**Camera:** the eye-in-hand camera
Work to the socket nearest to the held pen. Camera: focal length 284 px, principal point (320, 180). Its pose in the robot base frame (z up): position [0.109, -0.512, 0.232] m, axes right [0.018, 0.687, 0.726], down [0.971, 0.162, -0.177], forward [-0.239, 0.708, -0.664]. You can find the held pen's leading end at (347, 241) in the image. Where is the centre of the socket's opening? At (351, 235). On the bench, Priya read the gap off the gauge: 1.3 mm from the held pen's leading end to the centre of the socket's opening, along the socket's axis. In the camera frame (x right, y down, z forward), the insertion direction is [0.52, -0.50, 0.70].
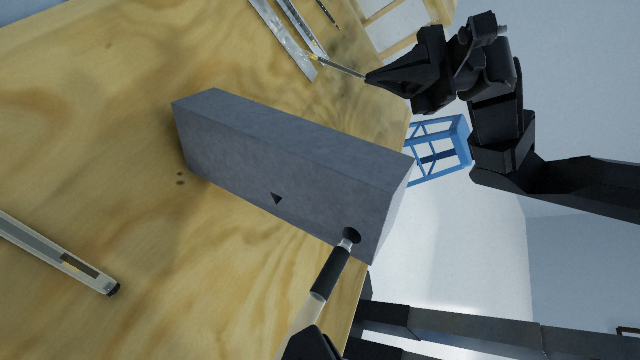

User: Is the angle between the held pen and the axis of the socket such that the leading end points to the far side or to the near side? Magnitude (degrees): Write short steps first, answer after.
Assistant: If it were straight, the held pen would be seen about 52° from end-on
It's seen about 62° from end-on
Its back end leans 62 - 52 = 10° to the far side, so its leading end points to the near side
=> 10° to the near side
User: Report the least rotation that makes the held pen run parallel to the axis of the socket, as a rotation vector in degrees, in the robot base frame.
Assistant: [-3, -3, -11]
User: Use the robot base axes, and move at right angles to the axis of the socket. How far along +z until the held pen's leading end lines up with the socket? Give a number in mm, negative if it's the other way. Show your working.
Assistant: Move right ≈ -0.2 mm, along [0.60, 0.50, 0.62]
Move to the far side ≈ -5.6 mm, along [0.47, 0.40, -0.79]
z: -0.2 × 0.62 + -5.6 × -0.79 = 4.3 mm
=> 4.3
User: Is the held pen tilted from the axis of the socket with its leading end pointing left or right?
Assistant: left
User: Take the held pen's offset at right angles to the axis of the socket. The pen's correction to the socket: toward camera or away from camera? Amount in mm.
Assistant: Toward camera, 5.6 mm.
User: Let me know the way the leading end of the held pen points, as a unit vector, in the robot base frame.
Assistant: [-0.77, 0.64, 0.07]
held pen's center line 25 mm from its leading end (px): (328, 277)
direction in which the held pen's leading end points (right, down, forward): [0.48, -0.66, 0.59]
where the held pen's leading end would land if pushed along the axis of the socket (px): (348, 240)
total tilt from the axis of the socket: 11°
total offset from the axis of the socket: 5.6 mm
